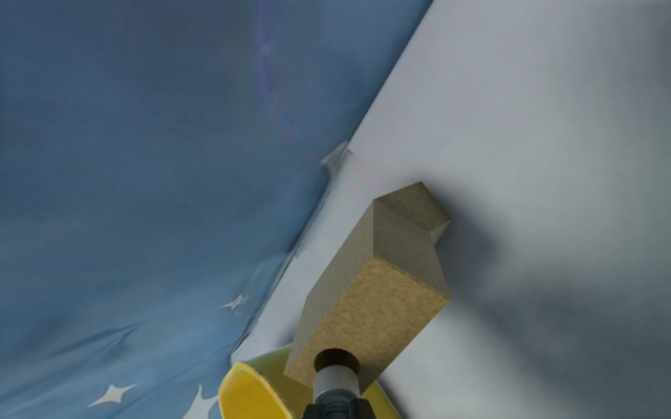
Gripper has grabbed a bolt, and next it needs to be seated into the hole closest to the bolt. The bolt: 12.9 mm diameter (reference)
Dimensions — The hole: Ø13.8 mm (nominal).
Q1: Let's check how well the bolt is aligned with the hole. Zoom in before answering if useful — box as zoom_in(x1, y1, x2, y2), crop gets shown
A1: zoom_in(280, 309, 390, 419)
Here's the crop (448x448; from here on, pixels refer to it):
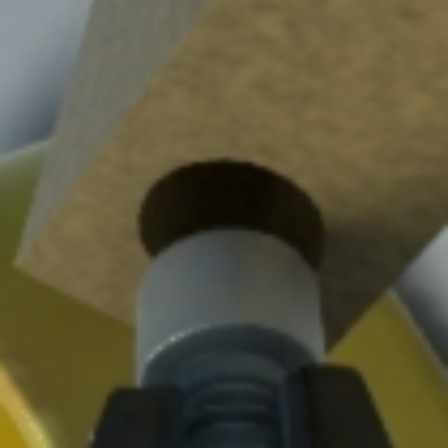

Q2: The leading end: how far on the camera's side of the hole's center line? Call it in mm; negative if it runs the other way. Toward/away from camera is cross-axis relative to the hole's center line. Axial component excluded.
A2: -3.0

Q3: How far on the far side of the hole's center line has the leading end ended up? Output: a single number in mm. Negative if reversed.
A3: 3.0

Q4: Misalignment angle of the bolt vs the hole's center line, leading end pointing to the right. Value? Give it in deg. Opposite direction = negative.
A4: -8.3

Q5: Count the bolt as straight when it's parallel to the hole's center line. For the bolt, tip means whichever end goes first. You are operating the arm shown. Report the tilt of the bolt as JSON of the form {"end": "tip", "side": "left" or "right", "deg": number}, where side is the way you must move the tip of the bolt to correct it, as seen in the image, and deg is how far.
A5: {"end": "tip", "side": "right", "deg": 8.3}

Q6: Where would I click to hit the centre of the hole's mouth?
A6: (231, 232)

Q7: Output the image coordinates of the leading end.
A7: (227, 289)

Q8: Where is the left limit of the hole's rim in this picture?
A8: (137, 217)

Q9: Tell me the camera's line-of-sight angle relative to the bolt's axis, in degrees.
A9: 50.4°

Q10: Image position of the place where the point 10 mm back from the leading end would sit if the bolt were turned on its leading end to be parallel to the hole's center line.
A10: (210, 418)

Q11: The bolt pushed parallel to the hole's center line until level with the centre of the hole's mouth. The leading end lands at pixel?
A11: (230, 262)
